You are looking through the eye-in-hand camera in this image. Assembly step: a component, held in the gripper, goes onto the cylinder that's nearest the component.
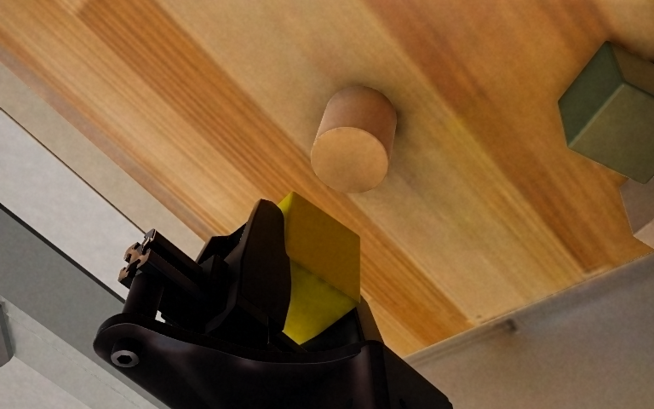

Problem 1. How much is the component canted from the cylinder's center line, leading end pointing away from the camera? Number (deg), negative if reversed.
2

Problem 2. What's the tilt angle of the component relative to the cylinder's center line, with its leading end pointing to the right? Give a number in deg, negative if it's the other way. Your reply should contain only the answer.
-7

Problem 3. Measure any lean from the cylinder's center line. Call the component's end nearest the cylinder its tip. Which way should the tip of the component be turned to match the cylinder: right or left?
Right

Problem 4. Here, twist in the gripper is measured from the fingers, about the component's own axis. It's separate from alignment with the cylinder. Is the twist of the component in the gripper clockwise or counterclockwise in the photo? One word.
counterclockwise

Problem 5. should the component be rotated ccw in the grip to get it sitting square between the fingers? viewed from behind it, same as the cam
no

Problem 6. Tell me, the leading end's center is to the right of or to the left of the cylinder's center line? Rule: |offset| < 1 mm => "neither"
left

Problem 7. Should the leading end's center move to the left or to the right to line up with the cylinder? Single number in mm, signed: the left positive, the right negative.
-9.1

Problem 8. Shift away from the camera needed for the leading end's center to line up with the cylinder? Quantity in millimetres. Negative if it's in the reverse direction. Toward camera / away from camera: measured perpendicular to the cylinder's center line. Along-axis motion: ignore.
-9.0
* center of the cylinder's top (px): (349, 162)
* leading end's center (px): (298, 239)
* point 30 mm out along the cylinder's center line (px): (335, 216)
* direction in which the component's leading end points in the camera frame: [0.04, -0.62, 0.78]
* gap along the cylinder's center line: 35.2 mm
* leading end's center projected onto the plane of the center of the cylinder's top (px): (318, 174)
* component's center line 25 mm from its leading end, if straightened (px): (280, 296)
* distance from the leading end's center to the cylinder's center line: 12.8 mm
